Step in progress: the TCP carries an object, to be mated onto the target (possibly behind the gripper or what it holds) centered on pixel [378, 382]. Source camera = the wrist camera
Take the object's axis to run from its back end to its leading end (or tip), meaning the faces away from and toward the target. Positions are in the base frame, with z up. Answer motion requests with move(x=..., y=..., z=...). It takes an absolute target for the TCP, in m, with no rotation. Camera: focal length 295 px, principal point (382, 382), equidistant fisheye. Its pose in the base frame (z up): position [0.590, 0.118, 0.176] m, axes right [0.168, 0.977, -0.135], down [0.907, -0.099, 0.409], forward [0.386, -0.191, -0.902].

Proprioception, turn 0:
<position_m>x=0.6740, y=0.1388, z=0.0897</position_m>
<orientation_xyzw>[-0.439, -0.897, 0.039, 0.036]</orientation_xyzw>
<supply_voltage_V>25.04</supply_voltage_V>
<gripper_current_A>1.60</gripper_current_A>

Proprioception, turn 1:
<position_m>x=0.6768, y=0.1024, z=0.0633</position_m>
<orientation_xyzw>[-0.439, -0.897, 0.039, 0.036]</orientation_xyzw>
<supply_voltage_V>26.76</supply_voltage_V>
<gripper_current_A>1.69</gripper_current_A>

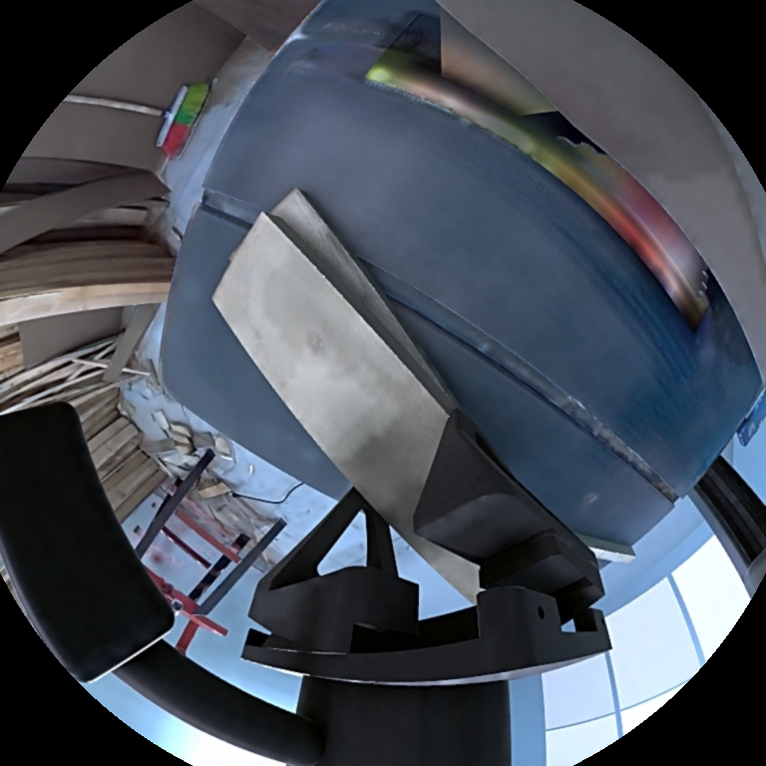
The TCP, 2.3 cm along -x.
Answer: move(x=0.6538, y=0.1024, z=0.0633)
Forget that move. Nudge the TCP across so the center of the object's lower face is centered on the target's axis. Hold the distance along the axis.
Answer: move(x=0.6724, y=0.0931, z=0.0633)
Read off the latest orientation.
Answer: [-0.439, -0.897, 0.039, 0.036]
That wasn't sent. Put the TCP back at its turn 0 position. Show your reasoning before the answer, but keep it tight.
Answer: Now at x=0.6768, y=0.1024, z=0.0633
Move by x=-0.0028, y=0.0364, z=0.0264
x: 0.6768 - 0.0028 = 0.6740
y: 0.1024 + 0.0364 = 0.1388
z: 0.0633 + 0.0264 = 0.0897
Final answer: move(x=0.6740, y=0.1388, z=0.0897)
